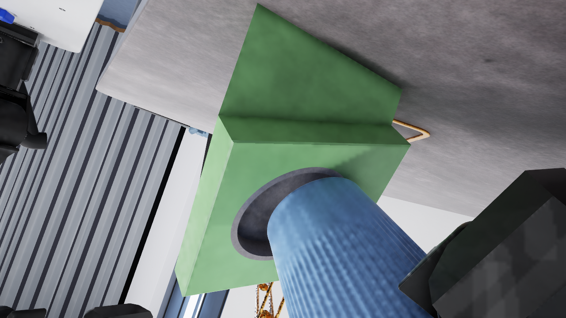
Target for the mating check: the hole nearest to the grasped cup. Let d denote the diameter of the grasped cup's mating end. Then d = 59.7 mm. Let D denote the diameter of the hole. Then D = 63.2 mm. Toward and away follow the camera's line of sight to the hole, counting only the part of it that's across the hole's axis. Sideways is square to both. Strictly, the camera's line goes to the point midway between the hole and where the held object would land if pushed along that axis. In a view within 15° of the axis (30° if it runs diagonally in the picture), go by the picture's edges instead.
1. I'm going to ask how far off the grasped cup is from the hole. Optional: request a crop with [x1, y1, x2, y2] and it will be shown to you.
[190, 68, 440, 318]
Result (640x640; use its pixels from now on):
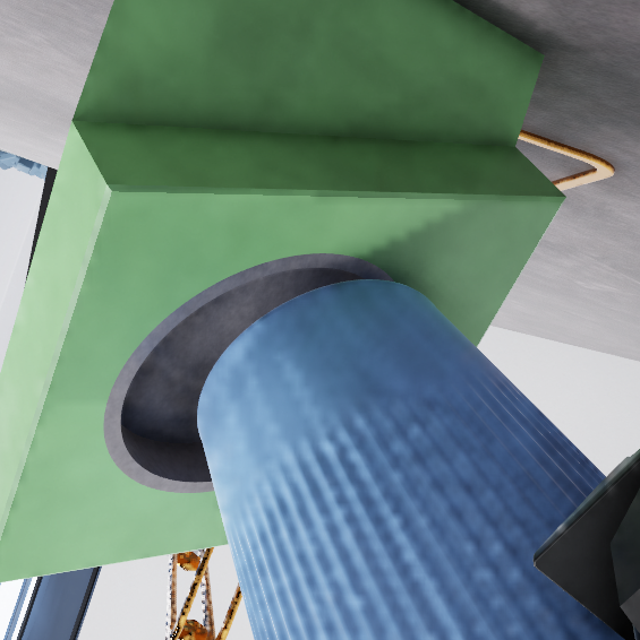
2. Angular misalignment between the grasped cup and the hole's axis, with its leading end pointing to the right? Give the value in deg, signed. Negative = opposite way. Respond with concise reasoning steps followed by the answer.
Leading end at [320, 376]
50 mm back along its center line: [431, 569]
If it were straight, that would be at [443, 568]
The difference has a component of 11.4 px to the left
At about 5.45 px/mm, that's 11.4 / 5.45 = 2.1 mm
Its tail end leans asin(2.1 / 50) = 2° that way, so its leading end points to the right
=> +2
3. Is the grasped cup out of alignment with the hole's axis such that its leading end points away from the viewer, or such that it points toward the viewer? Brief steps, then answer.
If it were straight, the grasped cup would be seen about 56° from end-on
It's seen about 54° from end-on
Its tail end leans 56 - 54 = 2° toward the viewer, so its leading end points away from the viewer
=> Away
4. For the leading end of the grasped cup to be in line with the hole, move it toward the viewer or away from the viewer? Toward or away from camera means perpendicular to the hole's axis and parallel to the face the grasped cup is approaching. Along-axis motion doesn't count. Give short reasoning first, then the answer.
Leading end at [320, 376], hole at [261, 381]
Gap along the axis ≈ 2.6 mm
Pushed straight in, it lands at [314, 368]
Its miss has a component of 16.4 px away from the viewer
Scale that way ≈ 2.68 px/mm
Offset = 16.4 / 2.68 = 6.1 mm
=> Toward
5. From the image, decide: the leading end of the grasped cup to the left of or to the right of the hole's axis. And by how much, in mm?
Right, 11.2 mm
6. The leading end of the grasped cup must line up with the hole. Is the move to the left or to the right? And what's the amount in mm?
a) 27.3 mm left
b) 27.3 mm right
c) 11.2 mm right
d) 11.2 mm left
d
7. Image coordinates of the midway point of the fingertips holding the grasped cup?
[495, 615]
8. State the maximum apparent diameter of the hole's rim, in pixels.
299 px
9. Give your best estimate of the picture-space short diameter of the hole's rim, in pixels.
173 px
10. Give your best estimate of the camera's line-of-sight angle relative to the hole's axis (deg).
55°
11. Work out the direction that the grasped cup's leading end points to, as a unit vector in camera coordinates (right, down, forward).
[-0.35, -0.61, 0.71]
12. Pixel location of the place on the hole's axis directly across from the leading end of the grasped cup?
[267, 390]
